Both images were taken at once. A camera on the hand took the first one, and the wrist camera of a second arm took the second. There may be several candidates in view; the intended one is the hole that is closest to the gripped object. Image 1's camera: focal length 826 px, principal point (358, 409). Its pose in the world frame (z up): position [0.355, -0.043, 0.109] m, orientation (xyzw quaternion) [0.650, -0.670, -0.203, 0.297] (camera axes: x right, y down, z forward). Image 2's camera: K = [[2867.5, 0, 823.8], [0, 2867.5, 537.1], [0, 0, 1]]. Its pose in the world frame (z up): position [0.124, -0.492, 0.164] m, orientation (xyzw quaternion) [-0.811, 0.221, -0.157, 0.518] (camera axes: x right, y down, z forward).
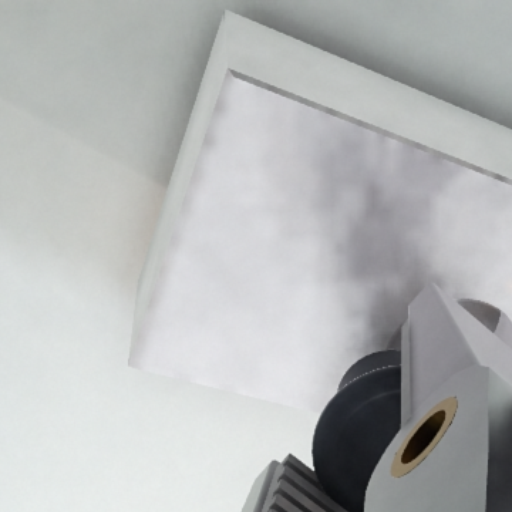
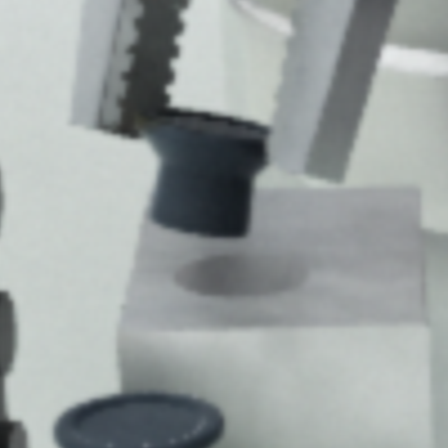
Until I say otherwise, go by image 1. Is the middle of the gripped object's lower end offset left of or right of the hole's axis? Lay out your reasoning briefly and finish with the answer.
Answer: Leading end at (388, 397), hole at (451, 355)
Gap along the axis ≈ 5.4 mm
Pushed straight in, it lands at (383, 375)
Its miss has a component of 70.7 px left
Scale that way ≈ 6.34 px/mm
Offset = 70.7 / 6.34 = 11.2 mm
Final answer: Left
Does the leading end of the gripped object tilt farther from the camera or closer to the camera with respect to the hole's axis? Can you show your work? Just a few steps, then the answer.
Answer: Leading end at (388, 397)
10 mm back along its center line: (396, 428)
If it were straight, that would be at (399, 441)
The difference has a component of 12.2 px closer to the camera
At about 4.97 px/mm, that's 12.2 / 4.97 = 2.5 mm
Its rear end leans asin(2.5 / 10) = 14° that way, so its leading end points farther from the camera
Final answer: Farther
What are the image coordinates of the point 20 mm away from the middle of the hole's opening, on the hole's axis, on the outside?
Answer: (482, 443)
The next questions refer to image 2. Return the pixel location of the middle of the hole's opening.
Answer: (241, 274)
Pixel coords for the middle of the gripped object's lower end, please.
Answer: (198, 226)
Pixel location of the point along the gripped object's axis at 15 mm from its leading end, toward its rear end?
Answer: (212, 135)
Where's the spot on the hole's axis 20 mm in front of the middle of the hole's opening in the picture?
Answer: (234, 154)
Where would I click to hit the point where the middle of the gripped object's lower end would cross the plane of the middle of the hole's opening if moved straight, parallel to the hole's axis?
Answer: (200, 258)
